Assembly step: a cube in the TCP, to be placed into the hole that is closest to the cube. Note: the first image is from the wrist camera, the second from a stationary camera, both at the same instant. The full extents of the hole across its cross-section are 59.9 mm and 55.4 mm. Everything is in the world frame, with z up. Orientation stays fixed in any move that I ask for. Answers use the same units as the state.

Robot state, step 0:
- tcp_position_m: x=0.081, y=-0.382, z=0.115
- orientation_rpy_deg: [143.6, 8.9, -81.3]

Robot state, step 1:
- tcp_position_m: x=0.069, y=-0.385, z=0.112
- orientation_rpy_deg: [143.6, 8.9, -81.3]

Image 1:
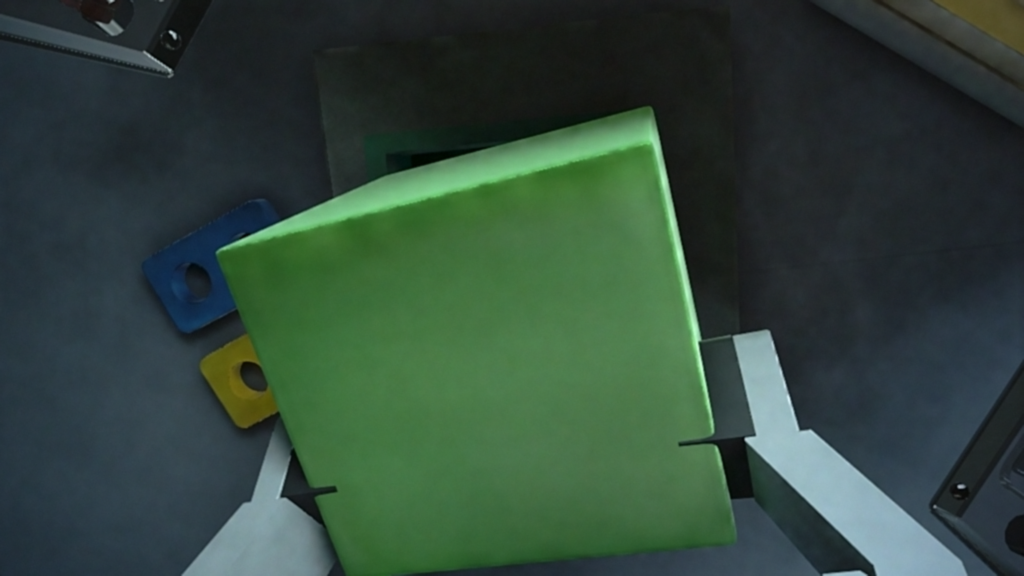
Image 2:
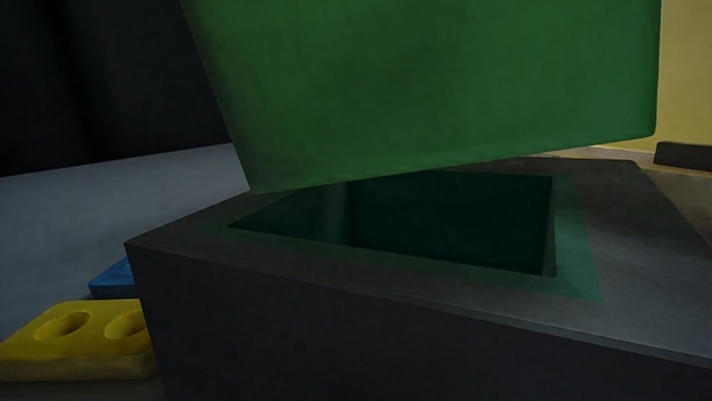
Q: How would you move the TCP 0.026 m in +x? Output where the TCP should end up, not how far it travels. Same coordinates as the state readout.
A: x=0.095, y=-0.385, z=0.112
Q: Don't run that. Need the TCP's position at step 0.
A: x=0.081, y=-0.382, z=0.115
